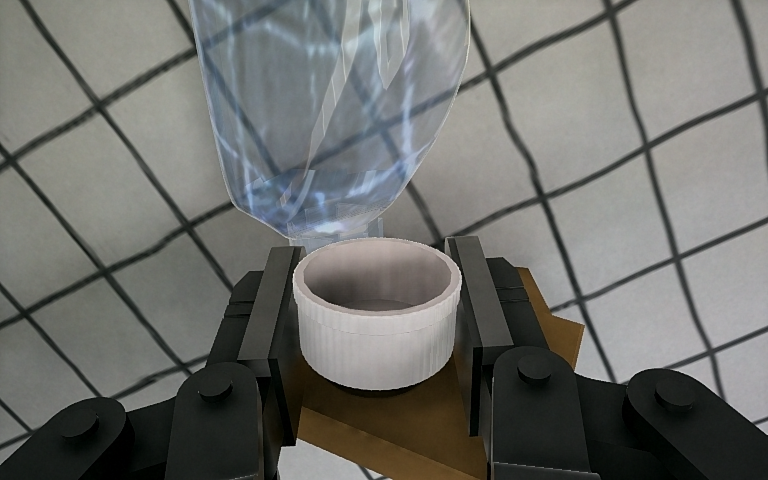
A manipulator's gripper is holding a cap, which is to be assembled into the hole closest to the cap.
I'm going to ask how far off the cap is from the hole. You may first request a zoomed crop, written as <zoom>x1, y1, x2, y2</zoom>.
<zoom>230, 200, 510, 480</zoom>
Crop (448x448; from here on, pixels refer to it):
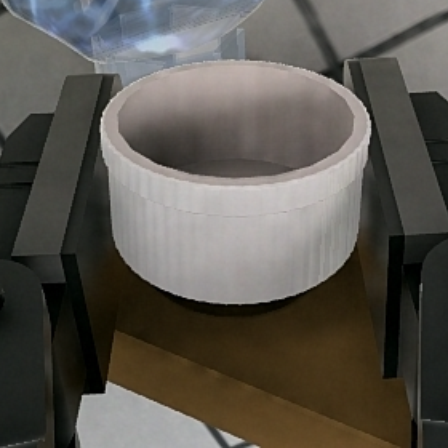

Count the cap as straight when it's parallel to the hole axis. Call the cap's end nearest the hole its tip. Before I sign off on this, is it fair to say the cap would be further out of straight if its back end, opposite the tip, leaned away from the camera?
Yes

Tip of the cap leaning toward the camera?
Yes

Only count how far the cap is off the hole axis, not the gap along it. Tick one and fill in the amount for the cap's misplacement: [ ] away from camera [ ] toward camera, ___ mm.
Toward camera, 19.2 mm

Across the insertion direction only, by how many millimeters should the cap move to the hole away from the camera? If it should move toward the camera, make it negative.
+19.2 mm

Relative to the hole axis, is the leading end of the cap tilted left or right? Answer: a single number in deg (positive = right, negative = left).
0

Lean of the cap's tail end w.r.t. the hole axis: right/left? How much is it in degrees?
0 degrees

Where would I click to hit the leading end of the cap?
[235, 229]

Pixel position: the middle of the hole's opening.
[233, 233]

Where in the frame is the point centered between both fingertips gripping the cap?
[235, 146]

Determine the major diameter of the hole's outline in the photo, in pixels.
200 px

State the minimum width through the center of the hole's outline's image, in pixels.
154 px

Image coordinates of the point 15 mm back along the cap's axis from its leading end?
[235, 125]

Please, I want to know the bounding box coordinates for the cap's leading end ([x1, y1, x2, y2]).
[113, 165, 356, 310]

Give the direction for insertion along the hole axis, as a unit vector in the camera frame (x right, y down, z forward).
[-0.01, 0.78, 0.62]

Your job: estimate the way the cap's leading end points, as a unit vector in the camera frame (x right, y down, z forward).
[-0.01, 0.91, 0.42]

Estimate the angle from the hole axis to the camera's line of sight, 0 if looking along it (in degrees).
41 degrees

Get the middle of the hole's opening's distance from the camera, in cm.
14.6 cm

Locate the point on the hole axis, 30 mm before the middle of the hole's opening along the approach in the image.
[234, 89]

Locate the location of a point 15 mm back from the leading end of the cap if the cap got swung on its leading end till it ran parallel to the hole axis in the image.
[236, 143]

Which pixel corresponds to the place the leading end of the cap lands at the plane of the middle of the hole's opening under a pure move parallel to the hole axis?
[234, 336]
